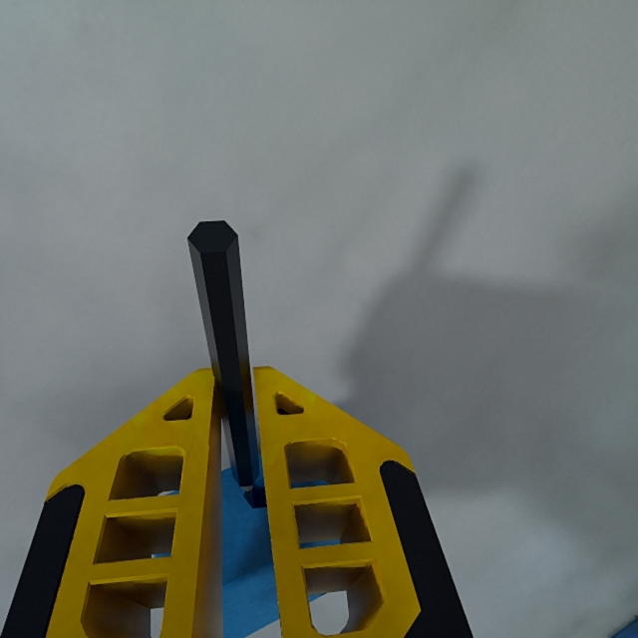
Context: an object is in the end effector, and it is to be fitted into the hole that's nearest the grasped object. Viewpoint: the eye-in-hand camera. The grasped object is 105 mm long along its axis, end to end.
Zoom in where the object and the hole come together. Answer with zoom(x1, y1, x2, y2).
zoom(190, 420, 310, 540)
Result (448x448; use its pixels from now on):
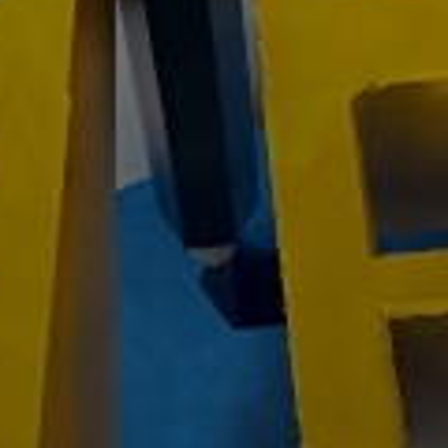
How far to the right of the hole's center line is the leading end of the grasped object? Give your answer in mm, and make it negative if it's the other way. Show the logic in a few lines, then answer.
Leading end at (218, 268), hole at (262, 274)
Gap along the axis ≈ 1.8 mm
Pushed straight in, it lands at (219, 279)
Its miss has a component of 43.3 px to the left
Scale that way ≈ 12.89 px/mm
Offset = 43.3 / 12.89 = 3.4 mm
Answer: -3.4
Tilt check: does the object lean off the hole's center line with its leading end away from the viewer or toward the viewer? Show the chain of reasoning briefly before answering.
Leading end at (218, 268)
30 mm back along its center line: (195, 109)
If it were straight, that would be at (194, 57)
The difference has a component of 49.8 px toward the viewer
At about 12.66 px/mm, that's 49.8 / 12.66 = 3.9 mm
Its rear end leans asin(3.9 / 30) = 7° that way, so its leading end points away from the viewer
Answer: away
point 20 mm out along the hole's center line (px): (251, 141)
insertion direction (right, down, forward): [-0.03, 0.70, 0.72]
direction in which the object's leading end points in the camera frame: [-0.05, 0.60, 0.80]
